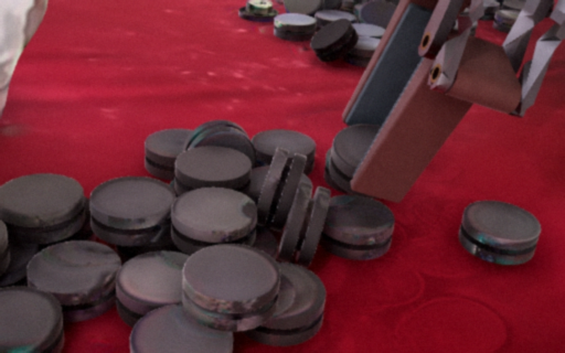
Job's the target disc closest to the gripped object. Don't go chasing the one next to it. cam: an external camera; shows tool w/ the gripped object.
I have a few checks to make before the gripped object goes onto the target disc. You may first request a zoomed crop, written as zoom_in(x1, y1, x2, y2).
zoom_in(290, 120, 440, 270)
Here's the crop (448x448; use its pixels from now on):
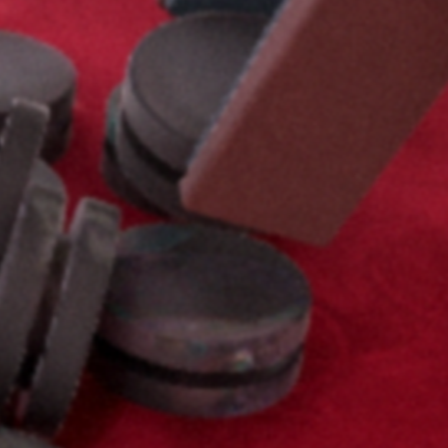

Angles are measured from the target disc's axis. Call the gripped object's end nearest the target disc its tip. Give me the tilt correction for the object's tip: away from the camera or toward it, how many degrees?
Toward the camera, 12°

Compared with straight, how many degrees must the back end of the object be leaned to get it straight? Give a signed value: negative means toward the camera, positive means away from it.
+12°
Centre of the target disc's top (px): [197, 279]
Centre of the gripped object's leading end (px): [232, 155]
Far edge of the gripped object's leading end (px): [244, 83]
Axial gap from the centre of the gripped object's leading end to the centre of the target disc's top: 21 mm
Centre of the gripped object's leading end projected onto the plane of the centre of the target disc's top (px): [213, 281]
